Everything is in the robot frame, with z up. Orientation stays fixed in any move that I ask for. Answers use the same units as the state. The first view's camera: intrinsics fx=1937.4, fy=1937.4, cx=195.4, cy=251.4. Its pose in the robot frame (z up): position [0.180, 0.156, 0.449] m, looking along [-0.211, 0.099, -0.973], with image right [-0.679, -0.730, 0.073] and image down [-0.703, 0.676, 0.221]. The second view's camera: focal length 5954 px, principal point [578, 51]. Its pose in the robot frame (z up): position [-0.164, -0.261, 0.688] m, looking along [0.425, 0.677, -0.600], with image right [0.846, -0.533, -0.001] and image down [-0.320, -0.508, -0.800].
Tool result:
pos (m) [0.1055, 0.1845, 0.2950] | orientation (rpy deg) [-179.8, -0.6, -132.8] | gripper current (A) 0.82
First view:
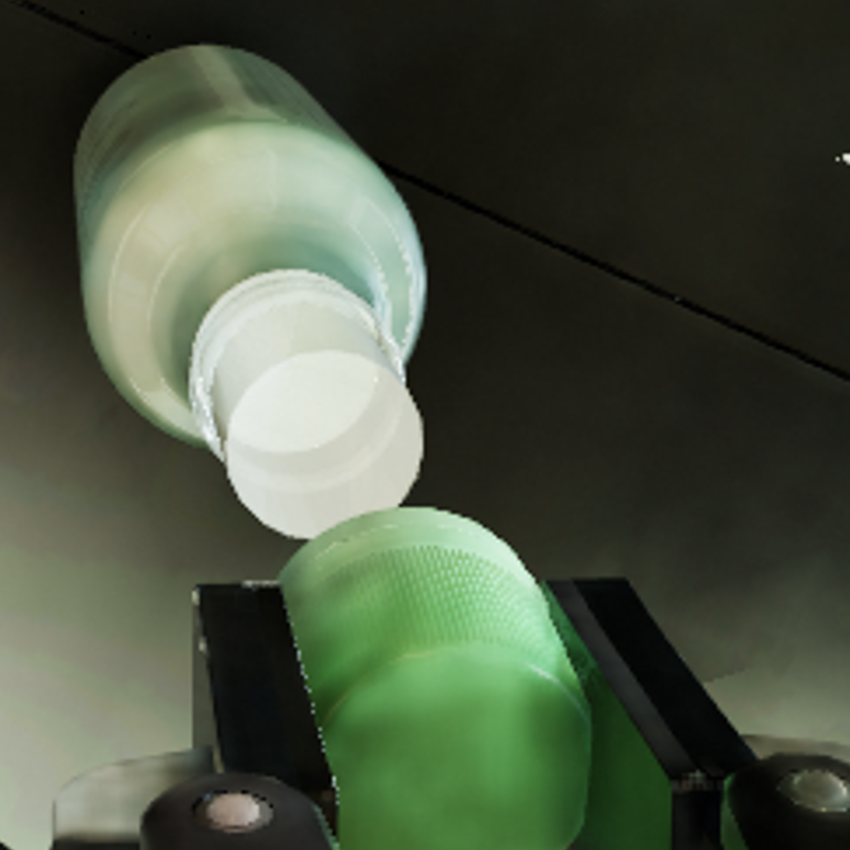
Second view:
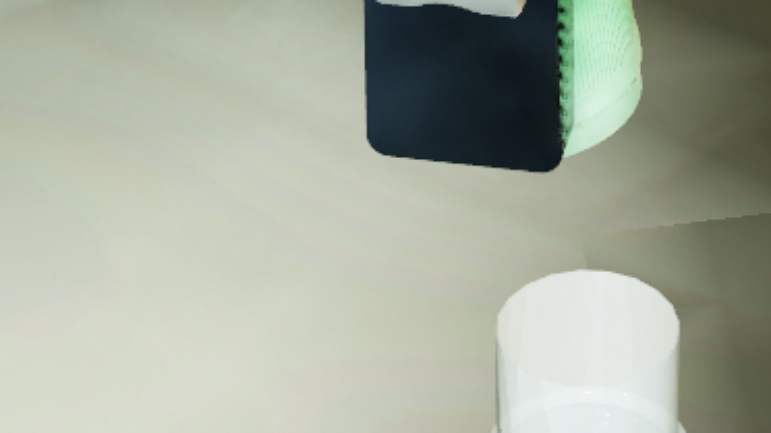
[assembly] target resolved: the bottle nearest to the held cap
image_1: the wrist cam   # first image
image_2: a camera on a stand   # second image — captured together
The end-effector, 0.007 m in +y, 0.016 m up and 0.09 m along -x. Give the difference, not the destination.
[-0.0900, 0.0070, 0.0160]
